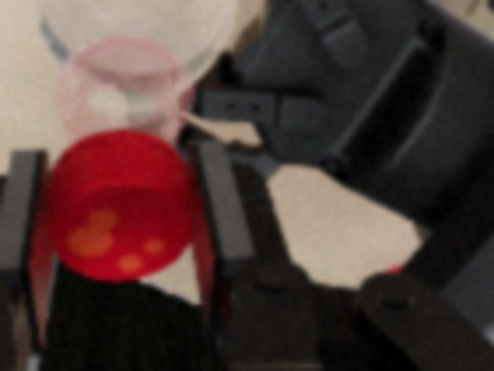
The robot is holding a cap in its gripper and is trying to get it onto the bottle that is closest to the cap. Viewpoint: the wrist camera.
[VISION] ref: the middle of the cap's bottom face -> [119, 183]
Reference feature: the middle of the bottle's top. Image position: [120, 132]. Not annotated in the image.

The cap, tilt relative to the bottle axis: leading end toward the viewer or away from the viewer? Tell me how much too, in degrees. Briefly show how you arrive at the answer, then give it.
If it were straight, the cap would be seen about 39° from end-on
It's seen about 43° from end-on
Its rear end leans 43 - 39 = 4° away from the viewer, so its leading end points toward the viewer
=> toward, 4°

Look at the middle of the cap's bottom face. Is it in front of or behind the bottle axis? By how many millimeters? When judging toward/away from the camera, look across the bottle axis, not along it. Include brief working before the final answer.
Leading end at [119, 183], bottle at [120, 132]
Gap along the axis ≈ 10.8 mm
Pushed straight on, it lands at [121, 153]
Its miss has a component of 20.7 px away from the viewer
Scale that way ≈ 3.68 px/mm
Offset = 20.7 / 3.68 = 5.6 mm
=> behind, 5.6 mm
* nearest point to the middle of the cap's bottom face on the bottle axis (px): [118, 162]
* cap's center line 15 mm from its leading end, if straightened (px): [115, 230]
